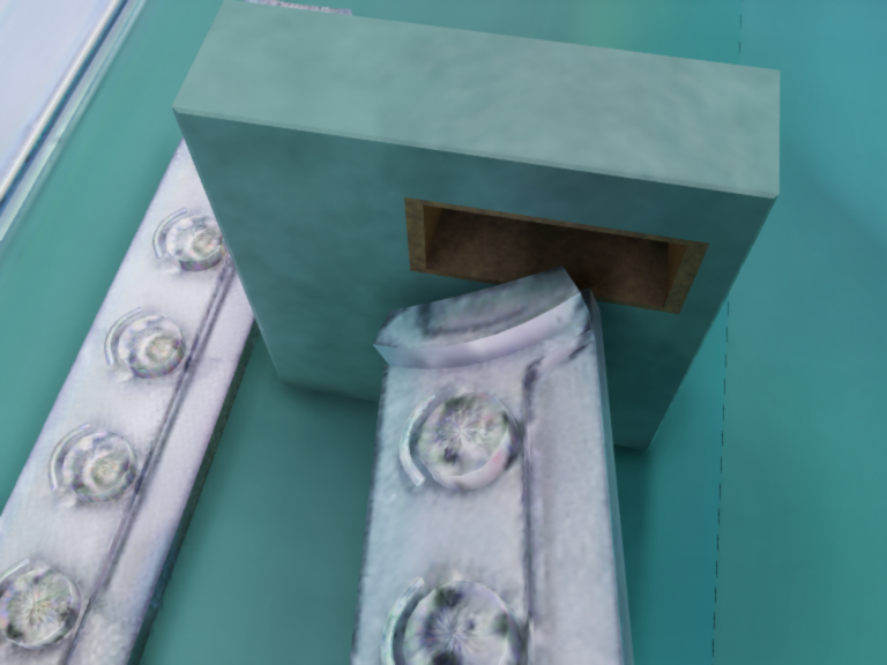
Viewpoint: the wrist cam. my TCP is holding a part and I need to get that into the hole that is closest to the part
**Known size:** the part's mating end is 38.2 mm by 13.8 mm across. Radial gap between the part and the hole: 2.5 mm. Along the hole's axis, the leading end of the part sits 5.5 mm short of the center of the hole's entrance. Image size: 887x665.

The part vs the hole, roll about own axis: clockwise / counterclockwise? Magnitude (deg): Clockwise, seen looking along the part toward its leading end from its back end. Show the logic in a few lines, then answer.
Across its leading end, its midline runs from [393, 336] to [589, 286]
Matched to the hole, that would run from [382, 308] to [592, 316]
So it's rolled about 24° counterclockwise
=> Counterclockwise, 24°

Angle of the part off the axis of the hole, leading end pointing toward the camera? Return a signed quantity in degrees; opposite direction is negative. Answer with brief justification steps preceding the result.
If it were straight, the part would be seen about 59° from end-on
It's seen about 49° from end-on
Its back end leans 59 - 49 = 10° toward the camera, so its leading end points away from the camera
=> -10

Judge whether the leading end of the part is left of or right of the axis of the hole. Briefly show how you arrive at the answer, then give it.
Leading end at [487, 312], hole at [547, 258]
Gap along the axis ≈ 5.5 mm
Pushed straight in, it lands at [492, 287]
Its miss has a component of 48.9 px left
Scale that way ≈ 5.63 px/mm
Offset = 48.9 / 5.63 = 8.7 mm
=> Left

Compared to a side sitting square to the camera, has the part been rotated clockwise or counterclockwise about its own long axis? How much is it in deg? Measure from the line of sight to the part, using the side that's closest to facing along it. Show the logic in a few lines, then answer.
Across its leading end, its midline runs from [393, 336] to [589, 286]
Square to the camera, that would run from [382, 311] to [593, 313]
So it's rolled about 22° counterclockwise
=> Counterclockwise, 22°

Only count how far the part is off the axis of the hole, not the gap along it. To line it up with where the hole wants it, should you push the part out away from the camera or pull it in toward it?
Pull in

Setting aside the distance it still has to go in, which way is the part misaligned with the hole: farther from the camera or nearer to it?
Farther

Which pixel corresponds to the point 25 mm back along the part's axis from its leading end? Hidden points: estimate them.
[485, 428]

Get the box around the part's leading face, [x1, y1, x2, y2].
[388, 266, 596, 357]

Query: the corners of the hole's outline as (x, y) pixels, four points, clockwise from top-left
[422, 205], [687, 245], [663, 307], [426, 269]

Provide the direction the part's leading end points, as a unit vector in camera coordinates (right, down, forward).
[0.04, -0.77, 0.64]

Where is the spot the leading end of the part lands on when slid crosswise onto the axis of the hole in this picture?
[543, 284]

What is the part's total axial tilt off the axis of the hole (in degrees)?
13°
